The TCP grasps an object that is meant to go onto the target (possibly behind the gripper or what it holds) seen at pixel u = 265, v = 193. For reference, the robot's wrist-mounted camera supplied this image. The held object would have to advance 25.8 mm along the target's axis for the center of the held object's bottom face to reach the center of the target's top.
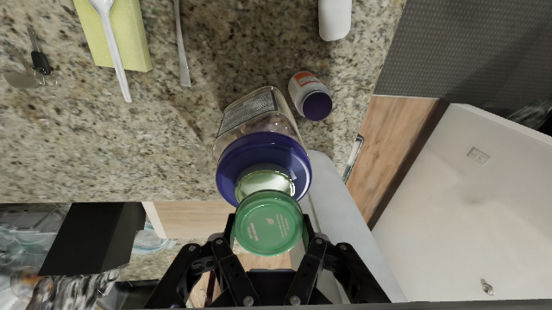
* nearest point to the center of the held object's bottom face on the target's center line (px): (266, 212)
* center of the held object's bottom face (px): (268, 219)
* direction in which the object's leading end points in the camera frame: [-0.05, -0.28, 0.96]
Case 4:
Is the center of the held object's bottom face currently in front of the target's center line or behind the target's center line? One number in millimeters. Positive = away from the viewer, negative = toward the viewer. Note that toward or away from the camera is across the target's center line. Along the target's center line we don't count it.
12.2
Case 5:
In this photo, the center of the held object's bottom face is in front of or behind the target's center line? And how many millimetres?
behind, 12.2 mm
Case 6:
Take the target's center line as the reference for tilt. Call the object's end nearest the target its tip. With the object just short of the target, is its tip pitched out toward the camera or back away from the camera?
Back away from the camera
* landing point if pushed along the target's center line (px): (267, 201)
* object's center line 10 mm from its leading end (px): (269, 225)
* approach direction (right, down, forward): [-0.09, -0.57, 0.81]
